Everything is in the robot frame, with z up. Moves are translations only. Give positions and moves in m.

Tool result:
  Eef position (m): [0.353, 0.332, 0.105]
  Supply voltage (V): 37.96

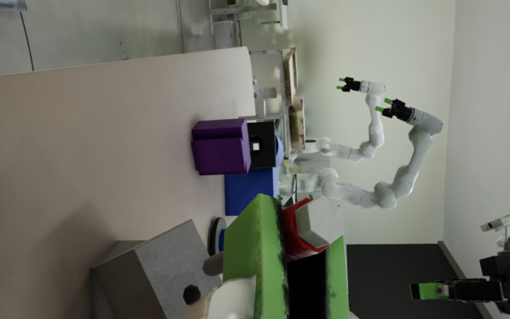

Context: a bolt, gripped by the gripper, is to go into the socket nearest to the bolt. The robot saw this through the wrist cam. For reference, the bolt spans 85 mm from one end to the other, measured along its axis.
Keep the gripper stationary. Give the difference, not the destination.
[0.000, 0.000, 0.000]
